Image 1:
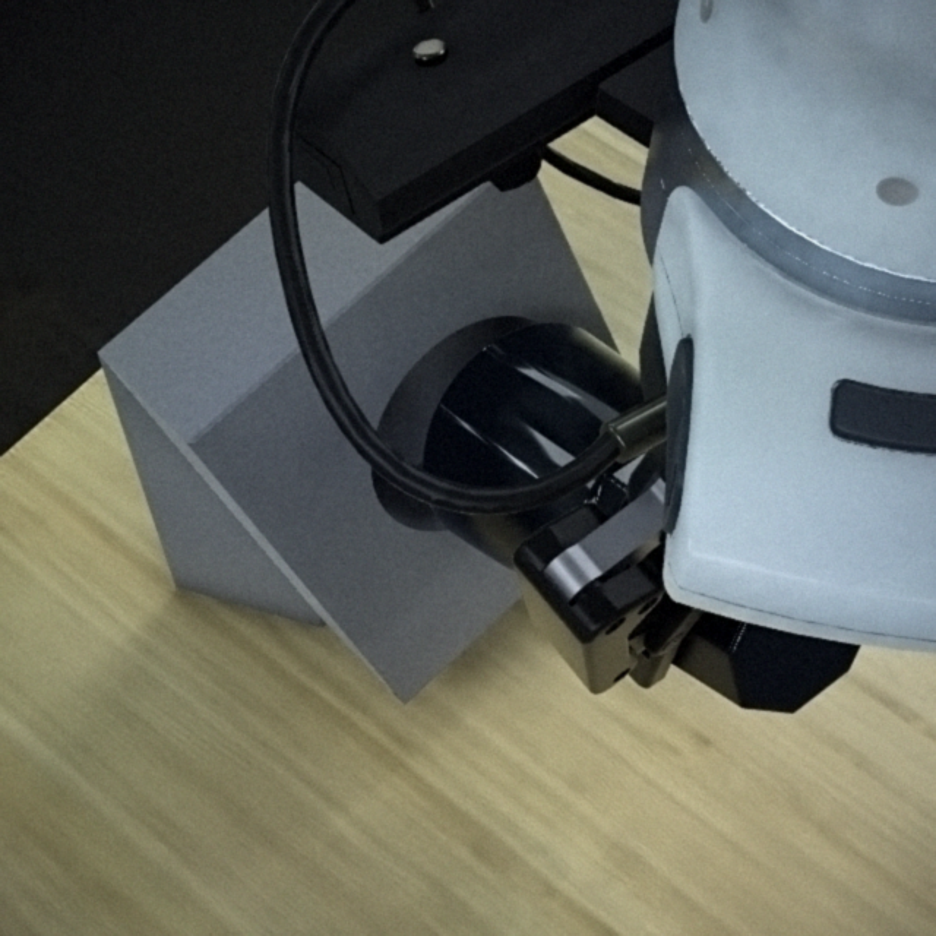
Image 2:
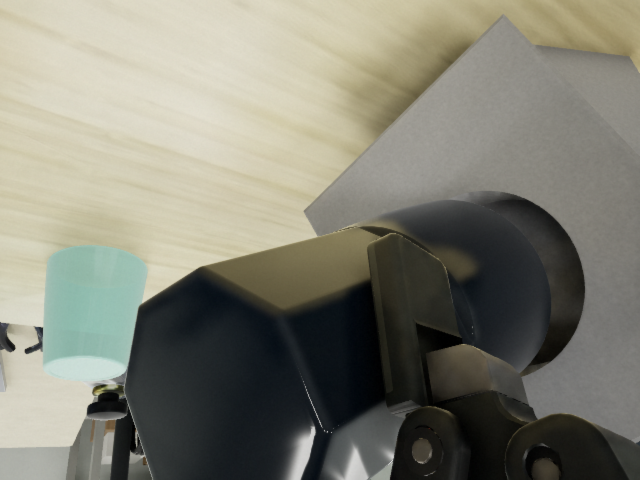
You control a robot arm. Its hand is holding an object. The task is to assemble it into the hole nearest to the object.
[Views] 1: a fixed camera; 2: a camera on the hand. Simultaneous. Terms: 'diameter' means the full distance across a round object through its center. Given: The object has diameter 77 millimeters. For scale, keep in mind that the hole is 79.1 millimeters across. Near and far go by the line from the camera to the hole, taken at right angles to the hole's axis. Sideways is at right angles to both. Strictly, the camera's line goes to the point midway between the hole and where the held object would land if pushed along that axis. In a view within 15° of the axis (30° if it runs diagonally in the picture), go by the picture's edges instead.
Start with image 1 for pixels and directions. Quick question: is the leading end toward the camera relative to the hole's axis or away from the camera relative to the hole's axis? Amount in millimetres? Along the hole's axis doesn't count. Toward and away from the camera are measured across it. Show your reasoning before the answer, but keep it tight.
Image 1: leading end at x=523, y=435, hole at x=473, y=426
Image 2: leading end at x=448, y=295, hole at x=480, y=284
Let g be the gap along the axis, d the offset away from image 1's camera, and s the offset downward in image 1
s ≈ -7.8 mm
In image 1 it looks 14.2 mm out along the axis: 0.75 g + 0.66 d + 0.01 s = 14.2
In image 2 it looks 3.2 mm across the axis (down is positive): -0.74 d - 0.68 s = 3.2
Solving: g = 16.5 mm, d = 2.8 mm
Final answer: away, 2.8 mm
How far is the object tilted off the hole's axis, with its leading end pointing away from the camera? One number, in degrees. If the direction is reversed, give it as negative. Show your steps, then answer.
Leading end at x=523, y=435
30 mm back along its center line: x=580, y=473
If it were straight, that would be at x=582, y=482
The difference has a component of 6.8 px toward the camera
At about 1.98 px/mm, that's 6.8 / 1.98 = 3.4 mm
Its back end leans asin(3.4 / 30) = 7° that way, so its leading end points away from the camera
Final answer: 7
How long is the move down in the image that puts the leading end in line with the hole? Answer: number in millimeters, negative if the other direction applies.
7.8
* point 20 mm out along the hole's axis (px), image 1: x=510, y=456
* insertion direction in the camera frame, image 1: [-0.58, -0.49, 0.65]
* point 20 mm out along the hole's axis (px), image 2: x=462, y=286
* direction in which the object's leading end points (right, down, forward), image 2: [0.56, -0.07, 0.83]
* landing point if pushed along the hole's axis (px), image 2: x=463, y=293
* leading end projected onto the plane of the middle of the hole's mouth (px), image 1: x=493, y=411
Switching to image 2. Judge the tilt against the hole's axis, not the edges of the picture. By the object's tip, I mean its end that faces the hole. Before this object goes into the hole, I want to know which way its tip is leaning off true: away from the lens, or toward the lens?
Away from the lens
